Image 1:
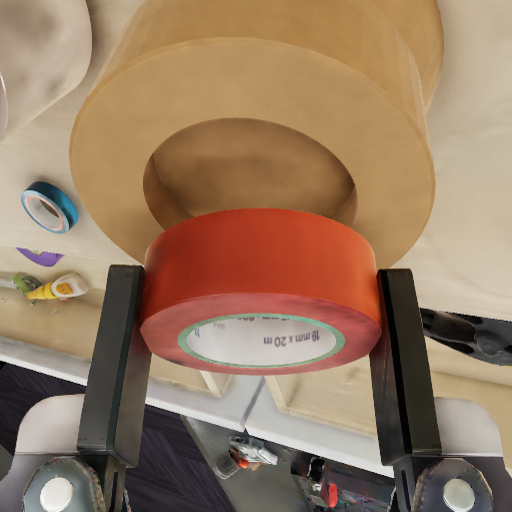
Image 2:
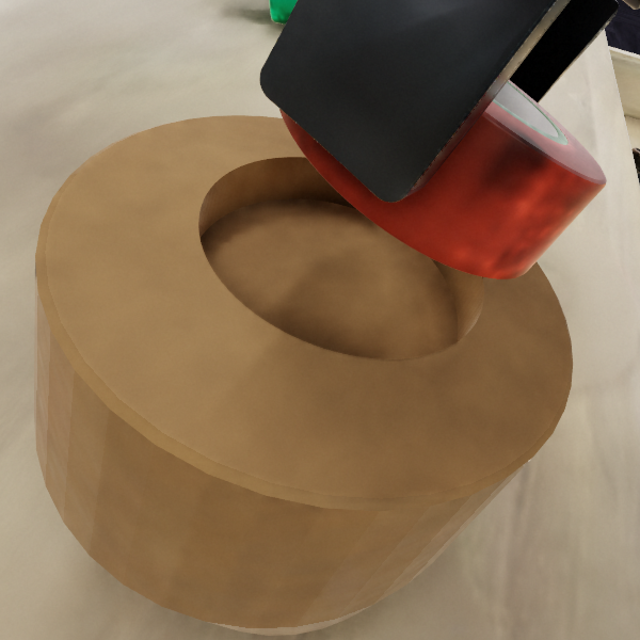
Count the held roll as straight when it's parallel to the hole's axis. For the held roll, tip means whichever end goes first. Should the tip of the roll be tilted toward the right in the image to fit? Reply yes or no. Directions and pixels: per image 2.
yes

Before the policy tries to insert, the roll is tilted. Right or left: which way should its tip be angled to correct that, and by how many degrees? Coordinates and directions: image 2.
Right, 12 degrees

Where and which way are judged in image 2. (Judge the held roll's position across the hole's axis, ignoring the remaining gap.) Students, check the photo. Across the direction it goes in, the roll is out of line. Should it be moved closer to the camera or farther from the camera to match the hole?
Closer

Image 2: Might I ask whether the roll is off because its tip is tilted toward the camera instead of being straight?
Yes

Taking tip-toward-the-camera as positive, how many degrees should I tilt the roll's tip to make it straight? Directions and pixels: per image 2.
-3 degrees

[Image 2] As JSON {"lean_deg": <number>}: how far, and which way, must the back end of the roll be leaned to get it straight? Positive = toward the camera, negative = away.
{"lean_deg": 3}

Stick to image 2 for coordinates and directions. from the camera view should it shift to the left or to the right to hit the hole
to the left

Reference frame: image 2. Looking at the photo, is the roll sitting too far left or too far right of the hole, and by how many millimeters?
Too far right, 4 mm

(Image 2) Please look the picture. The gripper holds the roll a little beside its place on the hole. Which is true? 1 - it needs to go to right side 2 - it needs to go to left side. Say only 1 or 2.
2
